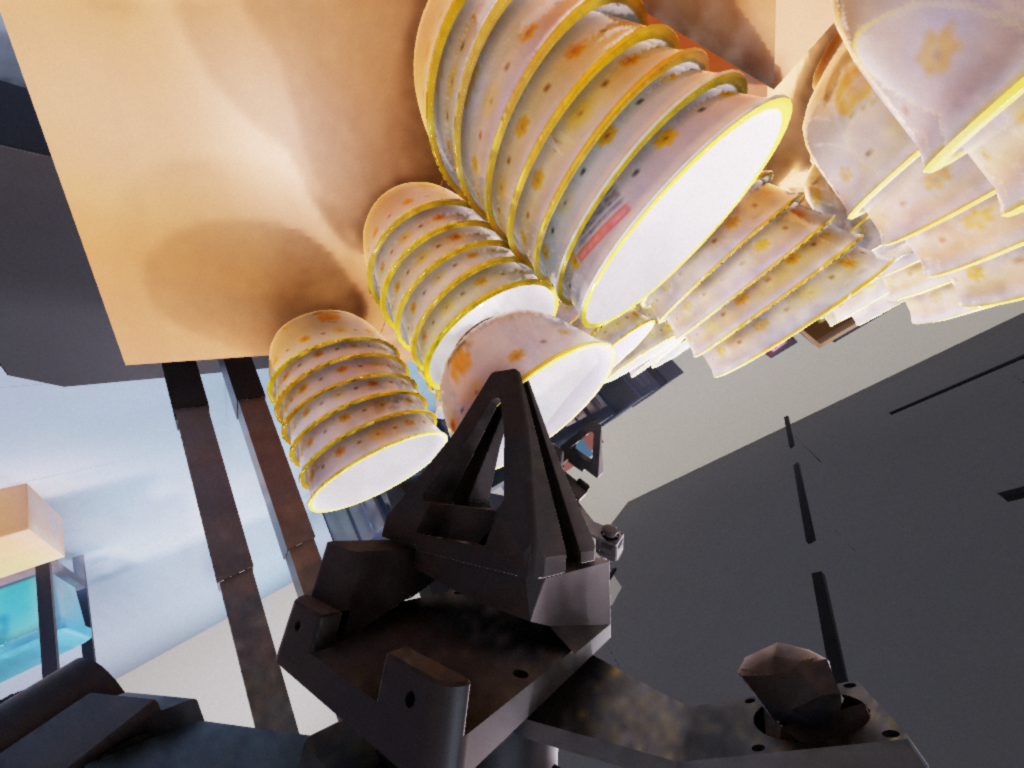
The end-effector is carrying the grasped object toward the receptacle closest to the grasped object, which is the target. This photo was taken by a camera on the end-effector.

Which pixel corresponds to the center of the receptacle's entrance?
(496, 343)
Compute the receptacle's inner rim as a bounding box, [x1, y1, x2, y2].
[429, 285, 555, 387]
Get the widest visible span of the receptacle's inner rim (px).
148 px
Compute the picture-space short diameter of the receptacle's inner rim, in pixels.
66 px
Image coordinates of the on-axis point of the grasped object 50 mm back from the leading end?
(527, 398)
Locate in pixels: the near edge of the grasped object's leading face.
(470, 326)
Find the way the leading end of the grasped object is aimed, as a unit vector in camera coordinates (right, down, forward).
[-0.56, -0.71, 0.43]
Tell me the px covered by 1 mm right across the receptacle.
1.3
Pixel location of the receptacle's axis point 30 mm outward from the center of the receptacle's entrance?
(517, 372)
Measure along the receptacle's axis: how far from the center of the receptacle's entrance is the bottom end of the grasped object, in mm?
6.4 mm
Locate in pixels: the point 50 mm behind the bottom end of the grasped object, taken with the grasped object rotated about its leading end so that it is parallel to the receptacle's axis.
(525, 403)
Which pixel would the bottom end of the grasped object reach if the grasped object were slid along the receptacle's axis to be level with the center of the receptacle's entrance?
(482, 341)
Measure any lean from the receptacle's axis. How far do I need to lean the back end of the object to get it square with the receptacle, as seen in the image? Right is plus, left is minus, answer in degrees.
-4°
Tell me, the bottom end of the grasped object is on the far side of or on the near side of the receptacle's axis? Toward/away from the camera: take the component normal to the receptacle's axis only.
Near side
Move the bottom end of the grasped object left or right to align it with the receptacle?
Right
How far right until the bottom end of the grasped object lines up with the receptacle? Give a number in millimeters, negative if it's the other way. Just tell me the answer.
7.9
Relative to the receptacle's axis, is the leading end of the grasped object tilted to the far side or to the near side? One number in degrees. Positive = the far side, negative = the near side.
8
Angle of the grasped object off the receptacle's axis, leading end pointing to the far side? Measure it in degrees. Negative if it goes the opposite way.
8
